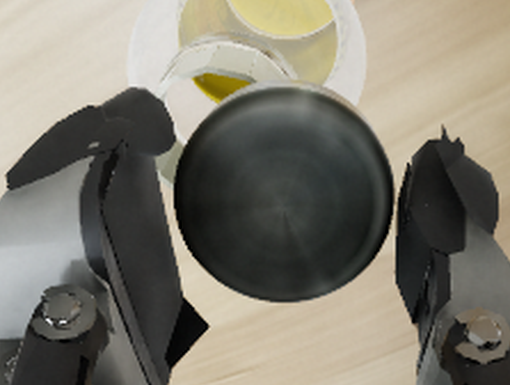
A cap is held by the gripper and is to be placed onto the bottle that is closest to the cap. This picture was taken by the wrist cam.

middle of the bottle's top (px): [215, 141]
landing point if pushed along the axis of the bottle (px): [289, 154]
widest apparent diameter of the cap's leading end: 199 px
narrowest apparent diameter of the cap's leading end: 192 px
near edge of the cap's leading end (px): [315, 82]
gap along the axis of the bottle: 1.12 cm
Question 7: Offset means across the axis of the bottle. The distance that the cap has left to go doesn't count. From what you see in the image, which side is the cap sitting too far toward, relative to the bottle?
The right
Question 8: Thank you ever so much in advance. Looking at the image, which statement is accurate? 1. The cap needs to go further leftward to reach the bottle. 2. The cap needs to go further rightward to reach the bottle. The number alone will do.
1
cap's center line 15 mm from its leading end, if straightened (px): [279, 218]
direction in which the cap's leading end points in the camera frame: [-0.01, -0.12, 0.99]
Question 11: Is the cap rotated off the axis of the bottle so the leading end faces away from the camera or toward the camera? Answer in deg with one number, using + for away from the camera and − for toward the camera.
15
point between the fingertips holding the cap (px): [288, 167]
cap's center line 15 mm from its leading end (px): [283, 198]
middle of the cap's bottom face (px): [285, 178]
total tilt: 15°
